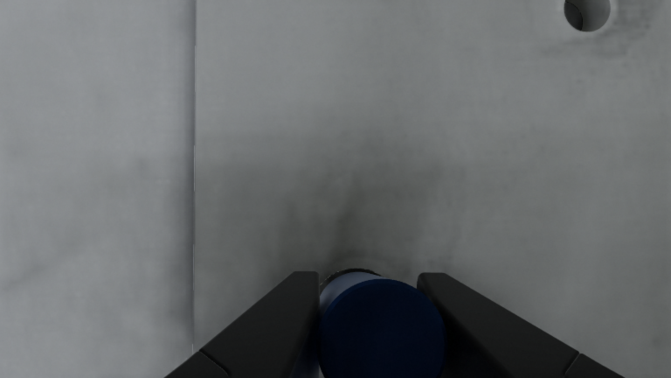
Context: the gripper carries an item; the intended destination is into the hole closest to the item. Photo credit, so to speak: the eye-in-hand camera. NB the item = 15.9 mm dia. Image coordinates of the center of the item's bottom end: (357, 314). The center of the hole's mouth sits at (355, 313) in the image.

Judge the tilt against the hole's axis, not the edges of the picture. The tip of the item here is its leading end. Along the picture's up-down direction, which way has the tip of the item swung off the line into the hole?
Downward
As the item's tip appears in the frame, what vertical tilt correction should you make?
Tip tilted up
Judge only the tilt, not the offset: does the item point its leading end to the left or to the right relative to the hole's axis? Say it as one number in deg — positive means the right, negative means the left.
1
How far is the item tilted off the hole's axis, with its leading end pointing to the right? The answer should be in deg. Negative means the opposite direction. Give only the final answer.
1
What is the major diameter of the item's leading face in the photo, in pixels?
86 px
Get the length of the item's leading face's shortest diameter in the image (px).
84 px
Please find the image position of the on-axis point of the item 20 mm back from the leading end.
(365, 323)
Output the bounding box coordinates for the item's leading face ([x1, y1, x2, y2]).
[315, 271, 400, 357]
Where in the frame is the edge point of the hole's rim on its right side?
(400, 313)
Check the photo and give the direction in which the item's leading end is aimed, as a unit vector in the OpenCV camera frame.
[-0.03, 0.10, 0.99]
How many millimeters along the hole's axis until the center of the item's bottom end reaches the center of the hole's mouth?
Can't tell exactly from nearly end-on: about 0 to 13 mm. A side view would settle it.
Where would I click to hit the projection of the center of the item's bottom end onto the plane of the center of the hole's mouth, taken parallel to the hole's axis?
(357, 312)
